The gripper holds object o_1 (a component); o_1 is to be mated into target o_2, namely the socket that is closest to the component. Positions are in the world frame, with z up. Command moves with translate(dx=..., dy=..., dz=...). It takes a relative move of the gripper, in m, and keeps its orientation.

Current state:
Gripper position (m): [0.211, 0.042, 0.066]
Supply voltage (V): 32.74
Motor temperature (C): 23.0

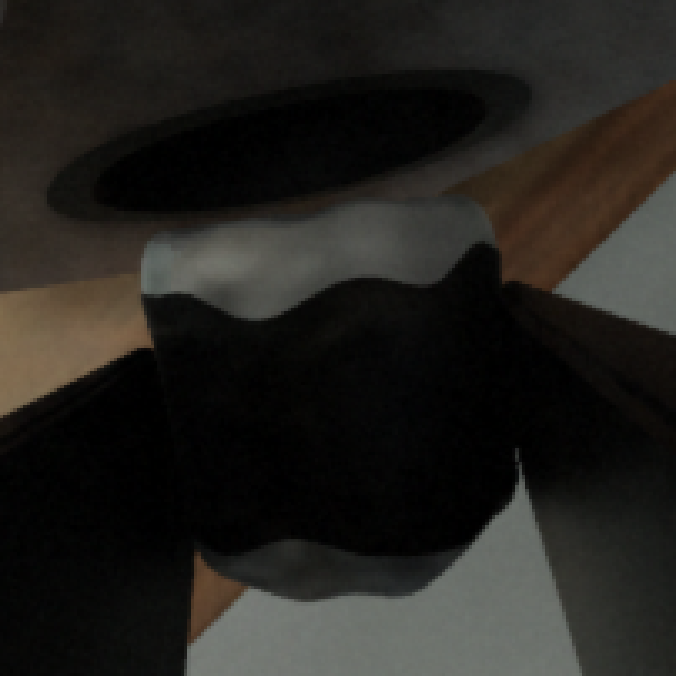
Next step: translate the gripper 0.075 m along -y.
translate(dx=0.000, dy=-0.075, dz=0.000)
